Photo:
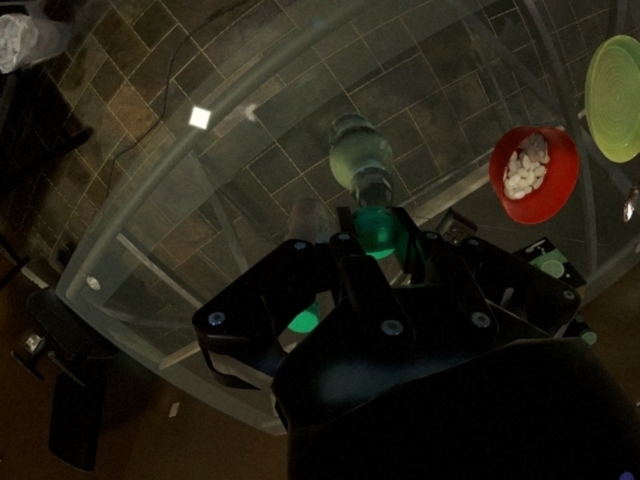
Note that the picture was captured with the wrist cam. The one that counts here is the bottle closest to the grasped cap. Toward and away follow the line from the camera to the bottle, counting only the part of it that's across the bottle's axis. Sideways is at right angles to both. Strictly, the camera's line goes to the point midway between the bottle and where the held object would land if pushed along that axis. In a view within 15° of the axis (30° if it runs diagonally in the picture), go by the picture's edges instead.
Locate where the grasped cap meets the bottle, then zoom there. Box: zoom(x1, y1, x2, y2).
zoom(310, 150, 410, 250)
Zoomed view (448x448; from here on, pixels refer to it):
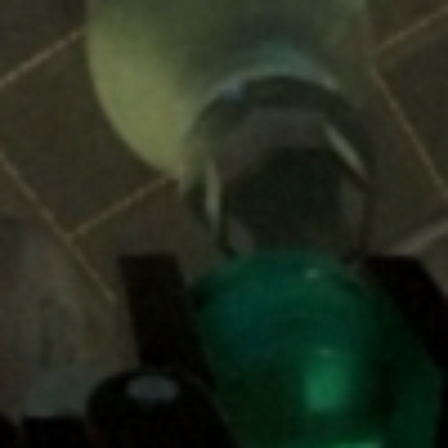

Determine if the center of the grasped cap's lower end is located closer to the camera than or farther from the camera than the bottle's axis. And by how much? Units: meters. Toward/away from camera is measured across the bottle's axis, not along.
0.0092 m farther

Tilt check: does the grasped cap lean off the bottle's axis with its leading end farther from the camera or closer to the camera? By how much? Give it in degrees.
15 degrees closer

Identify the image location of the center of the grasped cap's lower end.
(270, 326)

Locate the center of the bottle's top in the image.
(296, 219)

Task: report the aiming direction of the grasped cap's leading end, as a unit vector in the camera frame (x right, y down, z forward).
[-0.02, -0.75, 0.66]

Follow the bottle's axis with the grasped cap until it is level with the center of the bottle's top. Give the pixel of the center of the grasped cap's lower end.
(262, 297)

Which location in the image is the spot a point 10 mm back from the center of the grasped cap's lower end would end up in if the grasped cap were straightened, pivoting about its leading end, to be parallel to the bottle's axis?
(282, 369)

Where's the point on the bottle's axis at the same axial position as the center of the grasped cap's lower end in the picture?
(305, 246)
